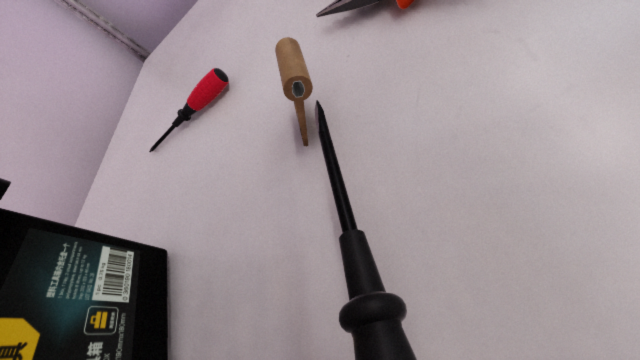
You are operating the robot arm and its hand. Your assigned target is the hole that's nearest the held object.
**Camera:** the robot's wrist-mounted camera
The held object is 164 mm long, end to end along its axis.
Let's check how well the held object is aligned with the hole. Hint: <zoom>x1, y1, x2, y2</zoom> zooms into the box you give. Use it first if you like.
<zoom>200, 0, 370, 170</zoom>
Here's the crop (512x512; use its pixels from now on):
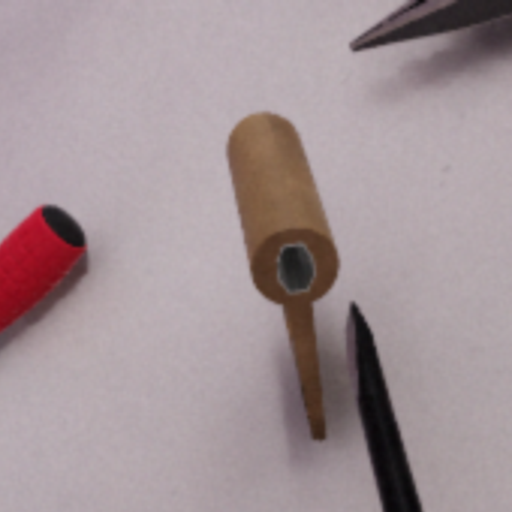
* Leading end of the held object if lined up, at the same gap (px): x=321, y=367
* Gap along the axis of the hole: 27.3 mm
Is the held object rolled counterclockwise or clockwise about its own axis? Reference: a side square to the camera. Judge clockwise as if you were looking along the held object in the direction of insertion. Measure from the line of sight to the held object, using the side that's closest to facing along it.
Clockwise
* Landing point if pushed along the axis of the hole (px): x=319, y=218
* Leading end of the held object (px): x=350, y=316
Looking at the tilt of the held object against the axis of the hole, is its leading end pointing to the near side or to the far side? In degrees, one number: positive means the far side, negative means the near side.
4
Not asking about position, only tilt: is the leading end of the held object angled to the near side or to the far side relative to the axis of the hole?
Far side
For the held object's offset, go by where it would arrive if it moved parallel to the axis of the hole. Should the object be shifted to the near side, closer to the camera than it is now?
No
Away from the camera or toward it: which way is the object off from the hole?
toward
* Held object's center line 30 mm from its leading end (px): x=386, y=449
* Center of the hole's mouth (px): x=295, y=269
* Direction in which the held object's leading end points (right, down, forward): [-0.16, -0.74, 0.65]
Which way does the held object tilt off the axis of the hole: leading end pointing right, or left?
Right
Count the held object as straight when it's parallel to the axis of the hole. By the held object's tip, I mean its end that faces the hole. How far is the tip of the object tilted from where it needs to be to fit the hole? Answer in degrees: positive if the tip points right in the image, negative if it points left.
+2°
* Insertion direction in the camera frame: [-0.20, -0.78, 0.59]
